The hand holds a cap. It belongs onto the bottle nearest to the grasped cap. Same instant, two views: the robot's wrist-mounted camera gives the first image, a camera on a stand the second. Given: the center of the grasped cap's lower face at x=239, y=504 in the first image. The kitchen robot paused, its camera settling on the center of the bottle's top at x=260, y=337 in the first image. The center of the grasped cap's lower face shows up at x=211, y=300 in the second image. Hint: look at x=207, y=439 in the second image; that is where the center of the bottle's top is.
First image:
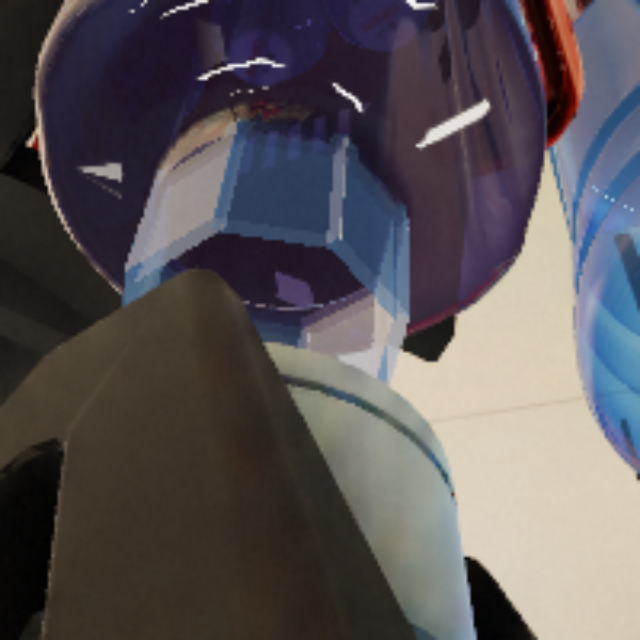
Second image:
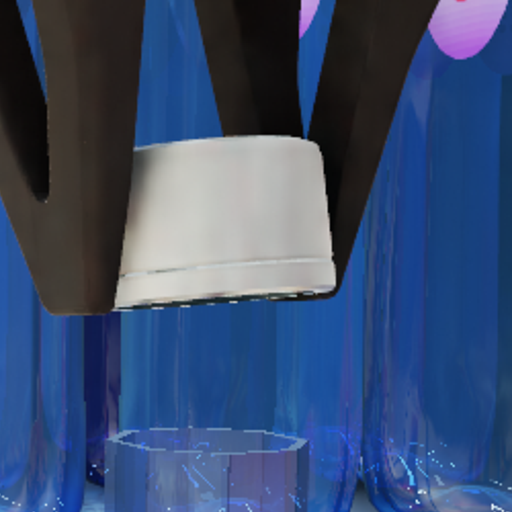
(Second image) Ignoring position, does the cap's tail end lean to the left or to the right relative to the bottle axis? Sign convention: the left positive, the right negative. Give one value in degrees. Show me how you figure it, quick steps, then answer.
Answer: Leading end at x=211, y=300
10 mm back along its center line: x=205, y=224
If it were straight, that would be at x=213, y=224
The difference has a component of 8.1 px to the left
At about 7.71 px/mm, that's 8.1 / 7.71 = 1.1 mm
Its tail end leans asin(1.1 / 10) = 6° that way, so its leading end points to the right
=> 6
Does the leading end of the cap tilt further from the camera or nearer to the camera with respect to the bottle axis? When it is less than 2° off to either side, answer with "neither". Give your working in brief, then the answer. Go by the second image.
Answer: If it were straight, the cap would be seen about 87° from end-on
It's seen about 92° from end-on
Its tail end leans 92 - 87 = 5° further from the camera, so its leading end points nearer to the camera
=> nearer
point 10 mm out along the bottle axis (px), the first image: x=247, y=421
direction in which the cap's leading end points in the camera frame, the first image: [-0.03, -0.60, 0.80]
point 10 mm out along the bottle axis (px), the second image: x=209, y=363
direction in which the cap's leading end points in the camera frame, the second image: [0.08, 1.00, -0.05]
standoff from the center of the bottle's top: 18.1 mm
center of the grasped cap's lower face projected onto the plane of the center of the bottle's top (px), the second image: x=209, y=439
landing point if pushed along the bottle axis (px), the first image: x=263, y=338
